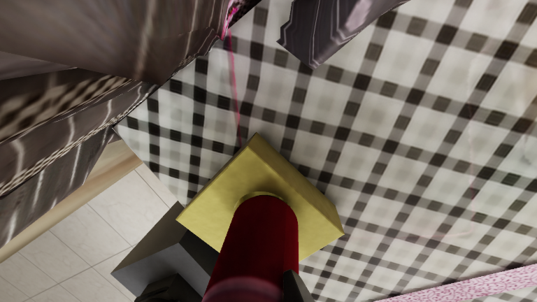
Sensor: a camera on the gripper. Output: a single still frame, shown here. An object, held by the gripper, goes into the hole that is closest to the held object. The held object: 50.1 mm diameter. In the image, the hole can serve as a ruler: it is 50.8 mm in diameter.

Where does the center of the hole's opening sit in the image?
[263, 217]
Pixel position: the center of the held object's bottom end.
[265, 220]
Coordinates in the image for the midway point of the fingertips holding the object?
[249, 289]
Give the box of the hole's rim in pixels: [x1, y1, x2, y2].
[233, 191, 294, 241]
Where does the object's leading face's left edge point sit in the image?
[238, 214]
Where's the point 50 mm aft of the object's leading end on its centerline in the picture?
[256, 272]
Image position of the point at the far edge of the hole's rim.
[258, 240]
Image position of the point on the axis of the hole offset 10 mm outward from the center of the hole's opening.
[261, 226]
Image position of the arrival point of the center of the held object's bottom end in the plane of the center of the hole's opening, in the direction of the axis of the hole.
[266, 216]
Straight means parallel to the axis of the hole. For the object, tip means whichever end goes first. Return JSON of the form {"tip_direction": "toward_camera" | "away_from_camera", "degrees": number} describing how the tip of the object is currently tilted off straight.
{"tip_direction": "away_from_camera", "degrees": 8.5}
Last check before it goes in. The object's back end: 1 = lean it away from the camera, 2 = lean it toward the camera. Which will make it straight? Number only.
1
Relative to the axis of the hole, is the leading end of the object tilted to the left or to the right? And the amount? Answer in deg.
Left, 0.3°
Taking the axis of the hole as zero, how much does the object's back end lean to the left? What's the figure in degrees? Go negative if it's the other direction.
-0.3
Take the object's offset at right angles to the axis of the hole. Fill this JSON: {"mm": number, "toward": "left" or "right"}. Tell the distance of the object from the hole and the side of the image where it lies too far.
{"mm": 3, "toward": "right"}
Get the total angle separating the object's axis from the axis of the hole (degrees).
8.5°
